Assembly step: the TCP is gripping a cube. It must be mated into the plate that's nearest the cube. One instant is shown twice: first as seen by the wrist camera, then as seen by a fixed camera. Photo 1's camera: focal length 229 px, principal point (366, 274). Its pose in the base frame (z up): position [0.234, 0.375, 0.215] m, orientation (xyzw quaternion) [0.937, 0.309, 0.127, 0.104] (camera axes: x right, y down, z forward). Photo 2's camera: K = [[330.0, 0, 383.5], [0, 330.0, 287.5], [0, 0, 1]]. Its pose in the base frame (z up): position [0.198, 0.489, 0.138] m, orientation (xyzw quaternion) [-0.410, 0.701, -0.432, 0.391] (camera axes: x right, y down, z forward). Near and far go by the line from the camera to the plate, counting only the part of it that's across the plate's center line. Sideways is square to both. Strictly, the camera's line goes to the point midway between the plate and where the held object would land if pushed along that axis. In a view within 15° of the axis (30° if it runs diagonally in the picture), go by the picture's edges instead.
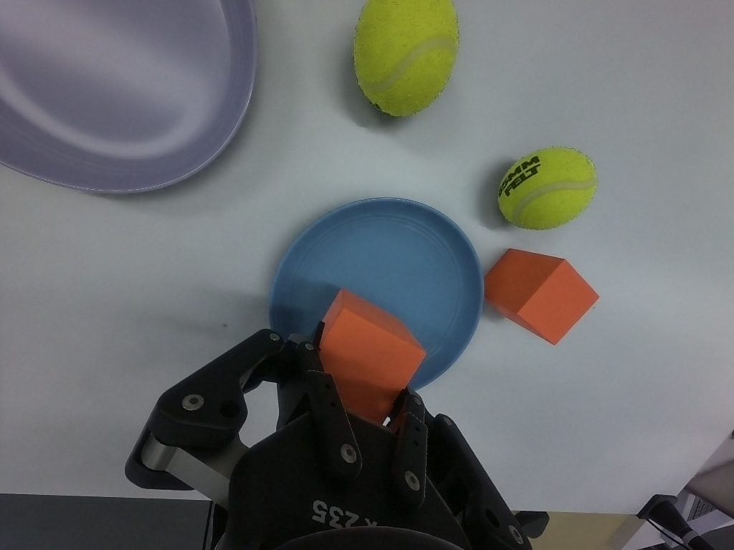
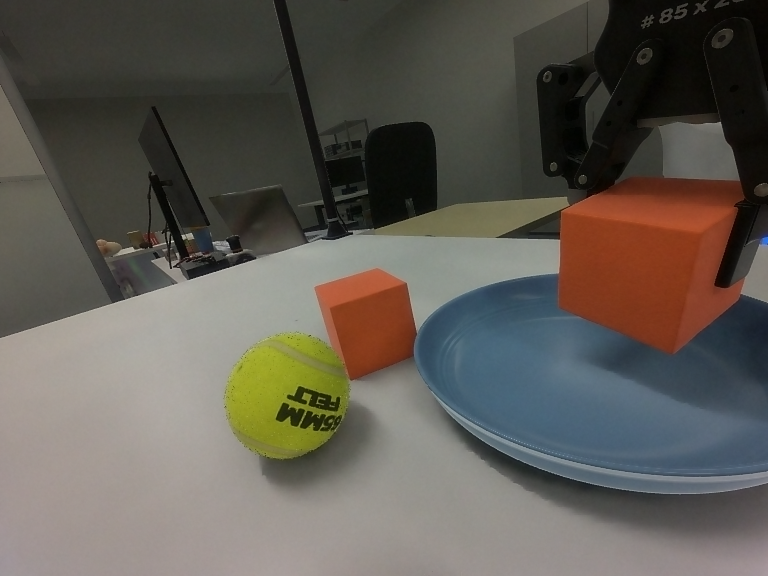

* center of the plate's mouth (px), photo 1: (384, 312)
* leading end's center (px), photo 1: (353, 334)
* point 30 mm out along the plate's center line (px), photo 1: (394, 329)
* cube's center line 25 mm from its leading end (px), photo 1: (356, 346)
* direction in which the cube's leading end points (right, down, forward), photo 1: [-0.12, -0.12, 0.99]
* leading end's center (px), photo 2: (641, 304)
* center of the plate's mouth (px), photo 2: (579, 328)
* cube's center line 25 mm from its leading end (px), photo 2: (647, 265)
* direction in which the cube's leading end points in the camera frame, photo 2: [0.23, 0.85, 0.47]
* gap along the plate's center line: 11 mm
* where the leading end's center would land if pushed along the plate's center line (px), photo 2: (640, 321)
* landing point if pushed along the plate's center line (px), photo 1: (352, 328)
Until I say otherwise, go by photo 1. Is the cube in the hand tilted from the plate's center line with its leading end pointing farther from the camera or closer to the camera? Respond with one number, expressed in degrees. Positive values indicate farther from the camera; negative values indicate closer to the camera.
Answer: +10
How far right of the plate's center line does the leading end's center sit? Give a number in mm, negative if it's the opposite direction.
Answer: -32
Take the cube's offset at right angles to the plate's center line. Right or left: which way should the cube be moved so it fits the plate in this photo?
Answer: right
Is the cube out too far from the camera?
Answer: Yes
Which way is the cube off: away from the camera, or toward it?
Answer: away
